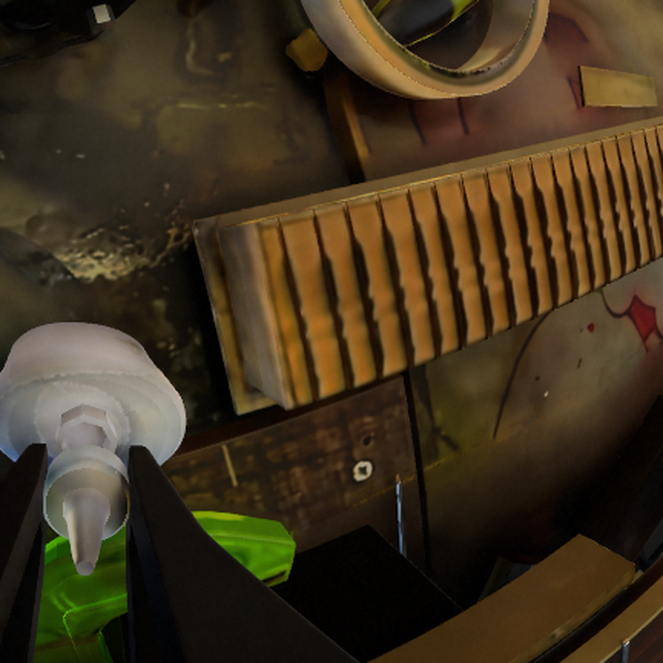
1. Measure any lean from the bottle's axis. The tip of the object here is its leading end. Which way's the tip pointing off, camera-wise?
Away from the camera.
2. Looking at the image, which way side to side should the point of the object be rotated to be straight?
Left
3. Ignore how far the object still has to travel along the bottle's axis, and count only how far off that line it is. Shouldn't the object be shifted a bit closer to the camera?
Yes
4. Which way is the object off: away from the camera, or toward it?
away
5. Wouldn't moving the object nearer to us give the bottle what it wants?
Yes
